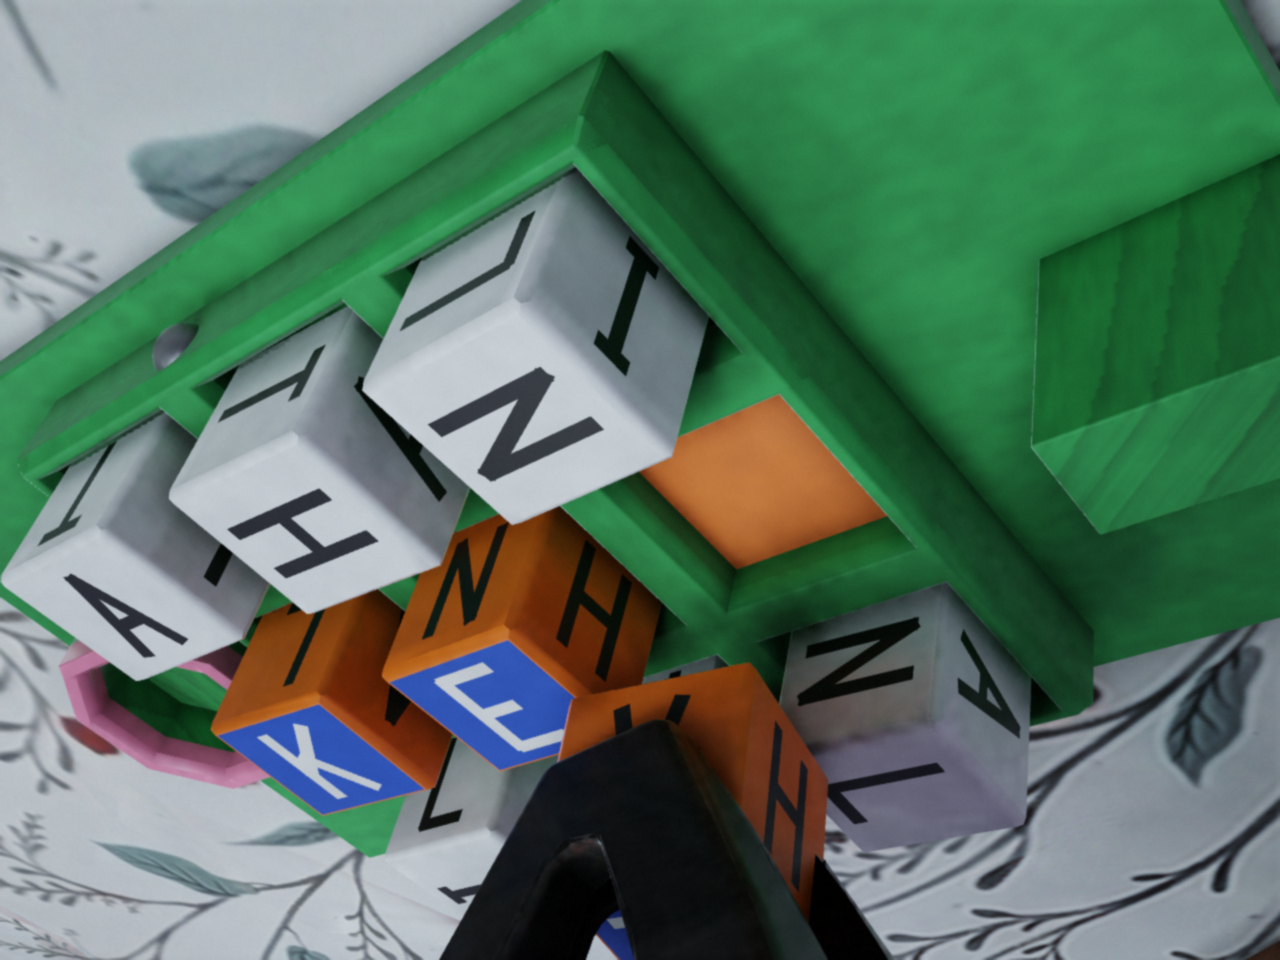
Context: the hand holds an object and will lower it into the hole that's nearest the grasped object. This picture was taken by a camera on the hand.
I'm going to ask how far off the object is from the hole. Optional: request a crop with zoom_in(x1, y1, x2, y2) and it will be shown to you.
zoom_in(430, 230, 1030, 830)
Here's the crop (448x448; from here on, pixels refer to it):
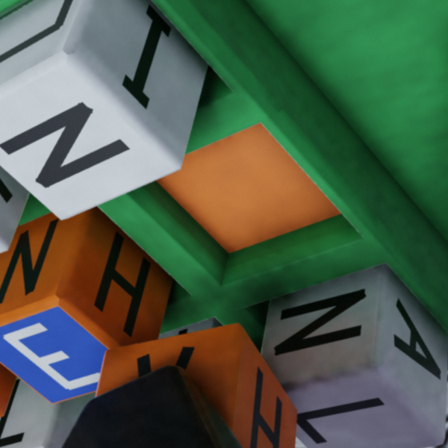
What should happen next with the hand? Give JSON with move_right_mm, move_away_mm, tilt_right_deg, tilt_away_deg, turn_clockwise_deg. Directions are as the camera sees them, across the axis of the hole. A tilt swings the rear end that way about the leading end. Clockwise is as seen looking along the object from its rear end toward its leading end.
{"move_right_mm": 0.3, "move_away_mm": -14.1, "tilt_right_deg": -3, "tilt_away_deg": 4, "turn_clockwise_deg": -12}
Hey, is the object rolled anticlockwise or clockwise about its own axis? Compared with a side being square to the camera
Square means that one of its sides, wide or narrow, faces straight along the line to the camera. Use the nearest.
anticlockwise
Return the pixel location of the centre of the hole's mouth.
(239, 211)
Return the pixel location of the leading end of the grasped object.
(202, 377)
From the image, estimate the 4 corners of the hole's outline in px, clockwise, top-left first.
(119, 184), (260, 124), (361, 238), (222, 285)
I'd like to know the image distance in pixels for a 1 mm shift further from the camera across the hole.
4.9
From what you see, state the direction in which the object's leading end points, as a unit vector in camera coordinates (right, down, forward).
[0.14, -0.69, 0.71]
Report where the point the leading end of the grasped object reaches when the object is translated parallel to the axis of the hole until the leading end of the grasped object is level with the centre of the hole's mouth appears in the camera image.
(223, 274)
